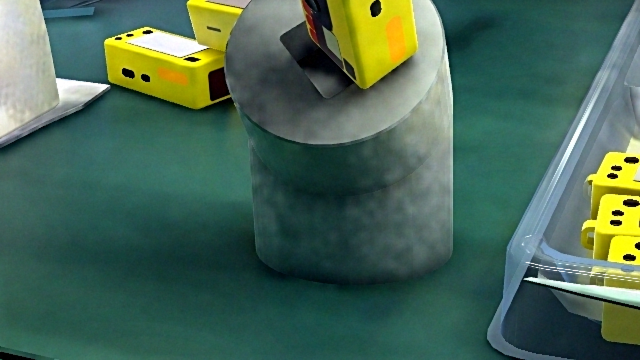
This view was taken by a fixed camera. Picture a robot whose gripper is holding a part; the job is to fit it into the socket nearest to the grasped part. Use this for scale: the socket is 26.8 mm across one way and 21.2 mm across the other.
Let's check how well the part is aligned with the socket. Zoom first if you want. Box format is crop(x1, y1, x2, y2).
crop(220, 0, 500, 280)
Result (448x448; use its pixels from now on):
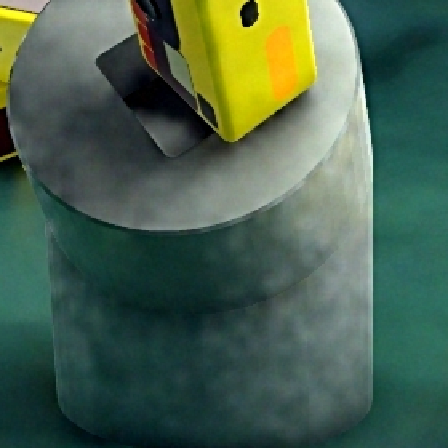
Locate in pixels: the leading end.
(230, 72)
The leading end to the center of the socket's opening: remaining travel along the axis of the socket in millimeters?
1.4 mm
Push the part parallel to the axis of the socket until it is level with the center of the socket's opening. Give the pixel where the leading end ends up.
(231, 77)
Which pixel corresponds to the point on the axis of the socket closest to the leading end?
(179, 73)
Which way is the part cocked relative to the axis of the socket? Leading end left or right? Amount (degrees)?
1° left
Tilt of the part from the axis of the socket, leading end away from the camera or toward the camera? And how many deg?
0°
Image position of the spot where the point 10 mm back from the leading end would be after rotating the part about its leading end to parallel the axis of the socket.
(222, 39)
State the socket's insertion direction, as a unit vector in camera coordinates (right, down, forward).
[0.17, 0.47, 0.87]
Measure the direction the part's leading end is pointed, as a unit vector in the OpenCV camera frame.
[0.15, 0.48, 0.87]
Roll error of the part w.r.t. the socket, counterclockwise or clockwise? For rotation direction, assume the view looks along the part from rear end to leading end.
counterclockwise
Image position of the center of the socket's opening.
(180, 78)
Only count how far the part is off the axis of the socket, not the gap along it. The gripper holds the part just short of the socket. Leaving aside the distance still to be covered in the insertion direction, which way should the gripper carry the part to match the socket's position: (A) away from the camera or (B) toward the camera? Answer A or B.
A
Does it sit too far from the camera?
No.
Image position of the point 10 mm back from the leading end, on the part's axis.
(223, 39)
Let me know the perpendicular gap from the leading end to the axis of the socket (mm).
9.1
